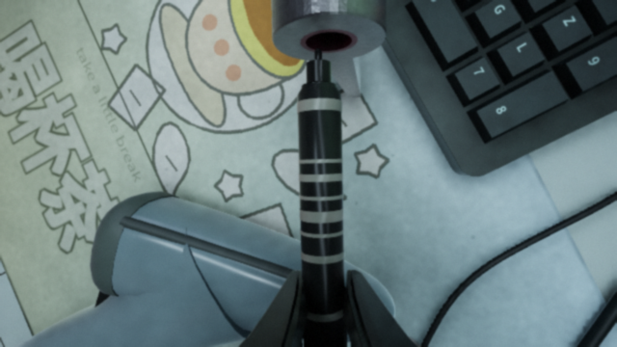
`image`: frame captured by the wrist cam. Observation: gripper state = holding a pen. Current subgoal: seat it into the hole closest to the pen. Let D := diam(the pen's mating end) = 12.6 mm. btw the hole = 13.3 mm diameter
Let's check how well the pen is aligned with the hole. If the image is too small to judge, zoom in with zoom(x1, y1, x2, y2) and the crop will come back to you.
zoom(220, 10, 440, 230)
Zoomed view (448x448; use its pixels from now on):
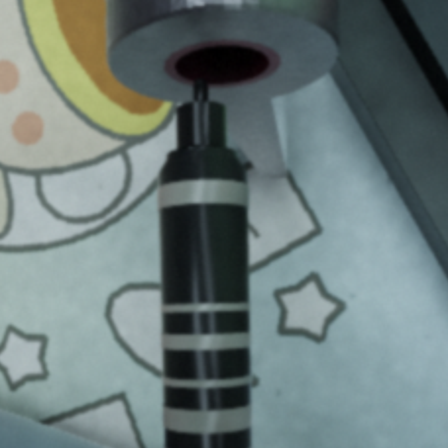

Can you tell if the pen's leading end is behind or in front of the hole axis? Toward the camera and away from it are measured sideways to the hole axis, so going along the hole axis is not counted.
In front

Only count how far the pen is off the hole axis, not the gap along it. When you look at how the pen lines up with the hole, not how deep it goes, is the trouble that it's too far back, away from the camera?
No

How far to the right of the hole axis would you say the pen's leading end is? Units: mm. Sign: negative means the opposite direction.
-3.0

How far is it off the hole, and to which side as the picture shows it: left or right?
3.0 mm to the left

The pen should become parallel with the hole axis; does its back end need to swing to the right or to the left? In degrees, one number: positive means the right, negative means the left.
0

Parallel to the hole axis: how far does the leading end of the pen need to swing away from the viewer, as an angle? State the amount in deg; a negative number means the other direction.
1

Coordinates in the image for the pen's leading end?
(200, 78)

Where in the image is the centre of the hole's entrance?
(221, 66)

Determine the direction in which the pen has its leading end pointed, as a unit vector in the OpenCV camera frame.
[-0.02, -1.00, -0.04]

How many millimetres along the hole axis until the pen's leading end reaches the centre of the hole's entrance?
2.8 mm

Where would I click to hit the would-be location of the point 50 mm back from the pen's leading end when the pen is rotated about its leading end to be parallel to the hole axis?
(207, 439)
